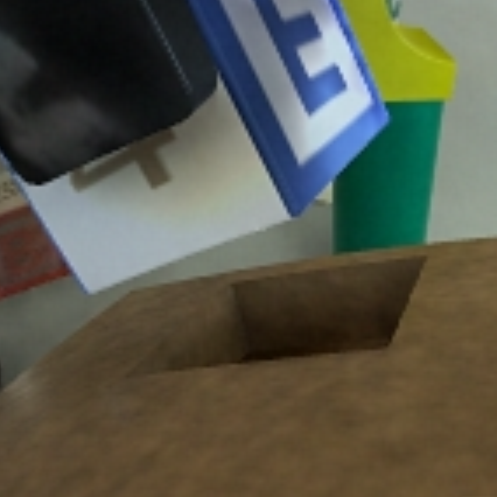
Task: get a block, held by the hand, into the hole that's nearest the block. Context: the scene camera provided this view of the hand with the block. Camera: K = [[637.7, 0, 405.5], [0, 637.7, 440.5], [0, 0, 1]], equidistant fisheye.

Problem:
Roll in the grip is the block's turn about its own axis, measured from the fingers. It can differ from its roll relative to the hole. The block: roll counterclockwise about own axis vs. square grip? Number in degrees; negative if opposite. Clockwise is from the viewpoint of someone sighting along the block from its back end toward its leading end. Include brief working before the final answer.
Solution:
Across its leading end, its midline runs from (153, 235) to (355, 159)
Square in the fingers, that would run from (152, 236) to (356, 158)
So it's rolled about 1° clockwise
Answer: -1
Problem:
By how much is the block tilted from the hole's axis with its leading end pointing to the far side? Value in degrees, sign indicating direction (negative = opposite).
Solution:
4
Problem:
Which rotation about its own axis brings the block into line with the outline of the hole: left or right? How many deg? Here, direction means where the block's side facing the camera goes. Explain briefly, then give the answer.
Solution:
Across its leading end, its midline runs from (153, 235) to (355, 159)
Matched to the hole, that would run from (145, 243) to (360, 153)
So it's rolled about 8° left
Answer: 8° right
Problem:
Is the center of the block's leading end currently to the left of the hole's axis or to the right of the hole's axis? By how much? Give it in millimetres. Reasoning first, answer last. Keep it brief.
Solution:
Leading end at (242, 199), hole at (288, 307)
Gap along the axis ≈ 14.8 mm
Pushed straight in, it lands at (272, 315)
Its miss has a component of 17.9 px left
Scale that way ≈ 8.1 px/mm
Offset = 17.9 / 8.1 = 2.2 mm
Answer: 2.2 mm left
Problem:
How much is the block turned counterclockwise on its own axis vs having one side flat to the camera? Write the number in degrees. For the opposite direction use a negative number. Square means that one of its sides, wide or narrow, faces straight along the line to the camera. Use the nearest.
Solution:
-35
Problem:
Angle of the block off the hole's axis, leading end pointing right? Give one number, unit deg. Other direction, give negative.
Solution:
13
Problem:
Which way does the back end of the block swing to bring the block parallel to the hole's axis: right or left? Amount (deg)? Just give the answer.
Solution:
13° right
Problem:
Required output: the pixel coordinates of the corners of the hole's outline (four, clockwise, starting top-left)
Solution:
(123, 377), (227, 283), (428, 255), (388, 348)
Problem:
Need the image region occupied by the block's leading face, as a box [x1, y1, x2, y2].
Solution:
[85, 120, 392, 298]
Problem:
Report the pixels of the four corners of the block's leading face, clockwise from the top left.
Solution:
(85, 298), (208, 189), (392, 120), (301, 218)
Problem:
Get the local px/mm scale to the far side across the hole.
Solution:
2.4
